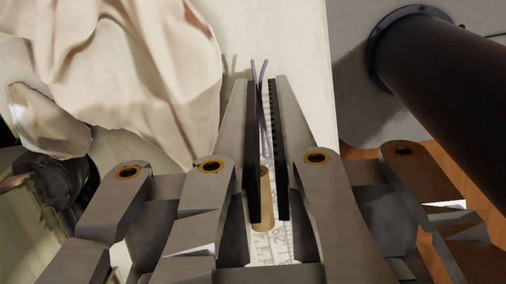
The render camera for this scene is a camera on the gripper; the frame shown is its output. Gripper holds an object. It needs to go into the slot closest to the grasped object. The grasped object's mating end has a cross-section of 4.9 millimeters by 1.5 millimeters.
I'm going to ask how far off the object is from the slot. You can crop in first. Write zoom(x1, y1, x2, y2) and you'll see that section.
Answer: zoom(230, 100, 330, 200)
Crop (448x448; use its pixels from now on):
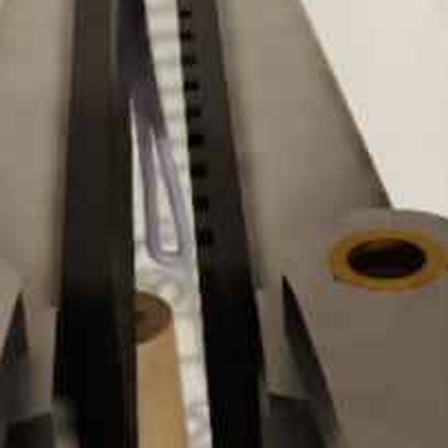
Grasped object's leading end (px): [173, 264]
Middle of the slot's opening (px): [116, 319]
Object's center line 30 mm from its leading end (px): [140, 21]
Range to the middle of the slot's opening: 17.6 cm
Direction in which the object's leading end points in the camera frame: [0.13, 0.78, 0.61]
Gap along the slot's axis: 2.1 mm
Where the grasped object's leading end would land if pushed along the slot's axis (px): [175, 282]
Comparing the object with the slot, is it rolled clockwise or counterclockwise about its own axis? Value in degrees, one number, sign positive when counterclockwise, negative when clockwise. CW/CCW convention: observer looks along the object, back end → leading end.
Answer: 0
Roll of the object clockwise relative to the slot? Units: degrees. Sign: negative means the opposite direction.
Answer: 0
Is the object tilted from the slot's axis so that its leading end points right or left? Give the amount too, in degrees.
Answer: Right, 1°
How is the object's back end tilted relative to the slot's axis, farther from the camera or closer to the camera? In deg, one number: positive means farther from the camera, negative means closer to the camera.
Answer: -11
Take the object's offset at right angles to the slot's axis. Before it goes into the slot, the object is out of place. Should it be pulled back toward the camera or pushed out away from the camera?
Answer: Pulled back
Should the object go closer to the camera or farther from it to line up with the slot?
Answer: Closer
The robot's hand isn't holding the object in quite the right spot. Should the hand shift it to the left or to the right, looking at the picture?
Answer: It should shift it to the left.
